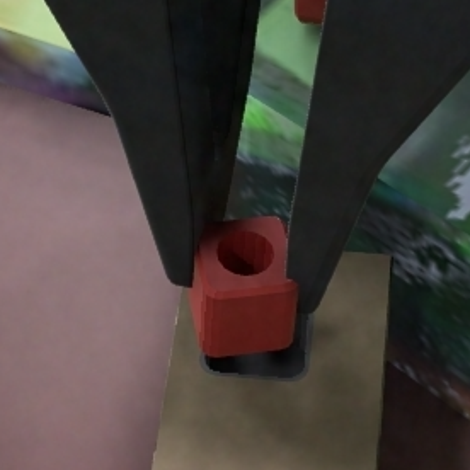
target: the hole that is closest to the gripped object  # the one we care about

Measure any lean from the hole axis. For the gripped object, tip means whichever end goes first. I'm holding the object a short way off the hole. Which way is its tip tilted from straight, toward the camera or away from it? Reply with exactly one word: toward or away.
away
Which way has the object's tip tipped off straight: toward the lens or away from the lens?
Away from the lens, by 5°.
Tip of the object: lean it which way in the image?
Right
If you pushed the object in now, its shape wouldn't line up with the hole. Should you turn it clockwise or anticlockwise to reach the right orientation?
Turn it clockwise.
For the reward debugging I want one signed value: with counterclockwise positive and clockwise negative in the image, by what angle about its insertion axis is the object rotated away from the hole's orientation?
17°
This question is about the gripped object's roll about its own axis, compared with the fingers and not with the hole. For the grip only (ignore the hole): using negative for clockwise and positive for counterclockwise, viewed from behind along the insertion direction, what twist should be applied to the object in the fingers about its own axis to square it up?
-25°
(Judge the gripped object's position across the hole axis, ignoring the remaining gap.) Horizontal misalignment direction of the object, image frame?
left
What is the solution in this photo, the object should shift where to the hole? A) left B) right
B
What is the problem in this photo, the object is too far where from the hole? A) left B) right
A
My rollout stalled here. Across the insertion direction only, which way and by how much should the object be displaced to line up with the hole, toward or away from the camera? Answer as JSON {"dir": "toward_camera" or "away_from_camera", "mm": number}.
{"dir": "away_from_camera", "mm": 1.6}
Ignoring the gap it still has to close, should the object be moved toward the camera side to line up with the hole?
No
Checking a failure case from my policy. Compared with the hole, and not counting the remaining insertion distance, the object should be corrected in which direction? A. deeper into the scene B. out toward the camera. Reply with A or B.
A
